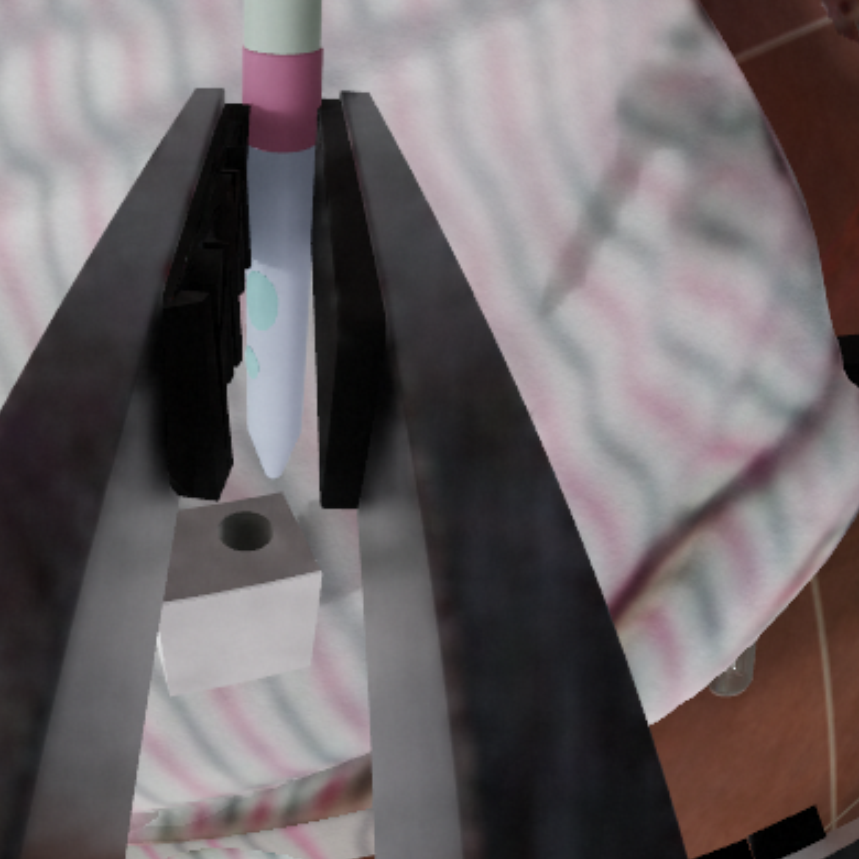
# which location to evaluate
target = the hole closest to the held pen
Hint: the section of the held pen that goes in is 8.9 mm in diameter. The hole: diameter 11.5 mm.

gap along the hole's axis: 22 mm
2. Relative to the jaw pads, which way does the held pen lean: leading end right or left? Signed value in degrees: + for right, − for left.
0
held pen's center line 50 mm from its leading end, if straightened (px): (282, 201)
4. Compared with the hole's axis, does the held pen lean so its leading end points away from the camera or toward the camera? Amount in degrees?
away, 9 deg
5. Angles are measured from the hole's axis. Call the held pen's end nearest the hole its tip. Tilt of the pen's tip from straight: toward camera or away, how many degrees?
Away, 9°
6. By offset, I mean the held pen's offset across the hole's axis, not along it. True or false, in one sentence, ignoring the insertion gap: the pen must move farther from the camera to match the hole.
True, it must move farther from the camera.
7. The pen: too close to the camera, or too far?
Too close
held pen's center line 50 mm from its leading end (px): (279, 224)
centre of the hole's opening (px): (245, 530)
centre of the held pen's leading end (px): (273, 472)
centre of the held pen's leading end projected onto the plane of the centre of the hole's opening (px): (270, 553)
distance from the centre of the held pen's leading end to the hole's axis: 8 mm
